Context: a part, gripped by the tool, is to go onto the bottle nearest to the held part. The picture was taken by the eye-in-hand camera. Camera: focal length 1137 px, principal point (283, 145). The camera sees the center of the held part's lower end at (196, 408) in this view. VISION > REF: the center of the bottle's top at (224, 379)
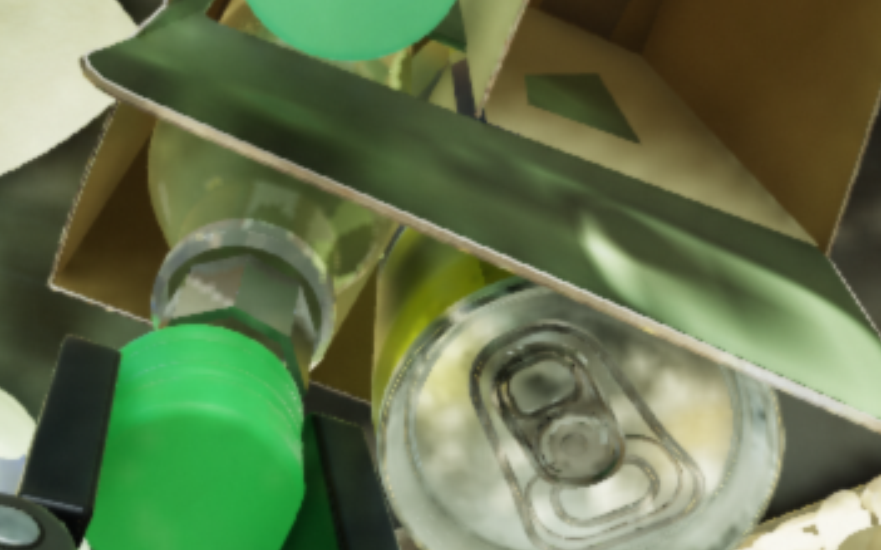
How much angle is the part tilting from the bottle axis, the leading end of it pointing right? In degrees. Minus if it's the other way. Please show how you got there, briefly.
Leading end at (196, 408)
10 mm back along its center line: (192, 459)
If it were straight, that would be at (181, 458)
The difference has a component of 10.5 px right
At about 8.75 px/mm, that's 10.5 / 8.75 = 1.2 mm
Its rear end leans asin(1.2 / 10) = 7° that way, so its leading end points left
=> -7
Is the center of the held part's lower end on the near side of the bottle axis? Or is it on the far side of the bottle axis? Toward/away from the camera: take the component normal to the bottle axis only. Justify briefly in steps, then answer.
Leading end at (196, 408), bottle at (224, 379)
Gap along the axis ≈ 3.2 mm
Pushed straight on, it lands at (200, 394)
Its miss has a component of 21.2 px to the far side
Scale that way ≈ 6.84 px/mm
Offset = 21.2 / 6.84 = 3.1 mm
=> Far side
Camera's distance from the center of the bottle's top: 14.4 cm
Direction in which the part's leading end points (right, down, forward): [-0.02, -0.37, 0.93]
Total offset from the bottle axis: 3.8 mm
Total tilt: 7°
